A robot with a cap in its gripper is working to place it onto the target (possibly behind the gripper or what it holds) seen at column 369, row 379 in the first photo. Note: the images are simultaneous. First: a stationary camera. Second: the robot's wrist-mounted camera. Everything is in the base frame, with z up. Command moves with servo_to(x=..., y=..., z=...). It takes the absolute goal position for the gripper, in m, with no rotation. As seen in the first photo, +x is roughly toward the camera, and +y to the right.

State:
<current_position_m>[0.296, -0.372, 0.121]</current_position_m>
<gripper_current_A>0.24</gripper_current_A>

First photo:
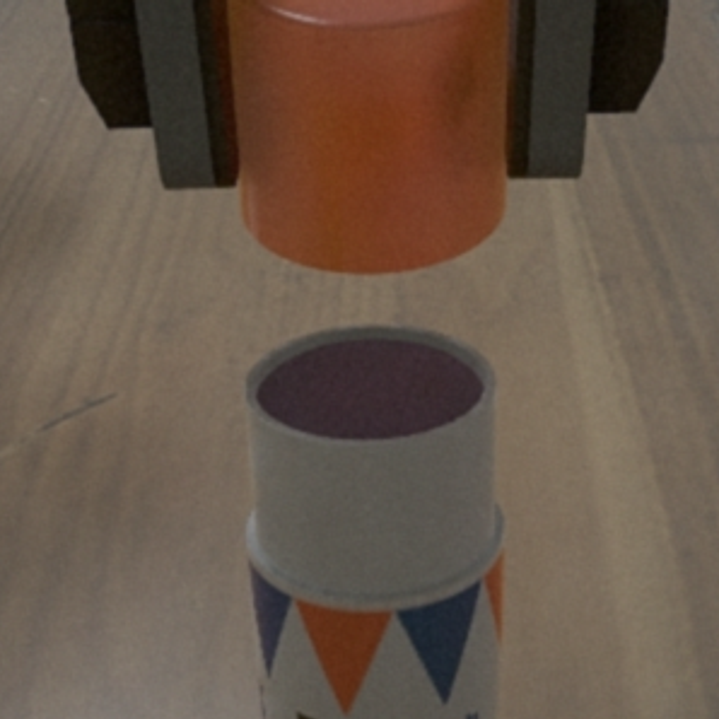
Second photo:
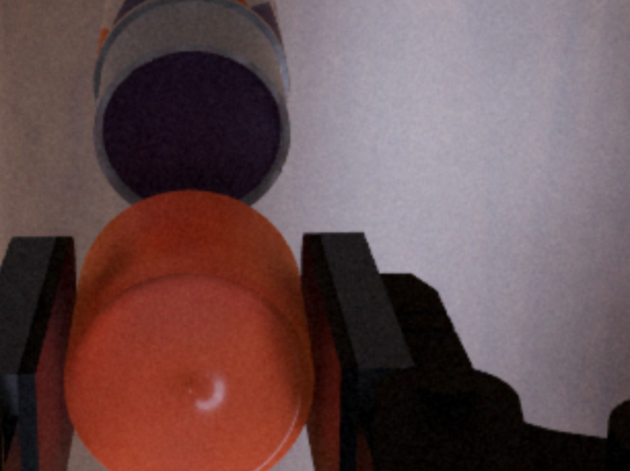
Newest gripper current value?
0.24 A

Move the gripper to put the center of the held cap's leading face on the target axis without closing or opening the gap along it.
servo_to(x=0.312, y=-0.371, z=0.121)
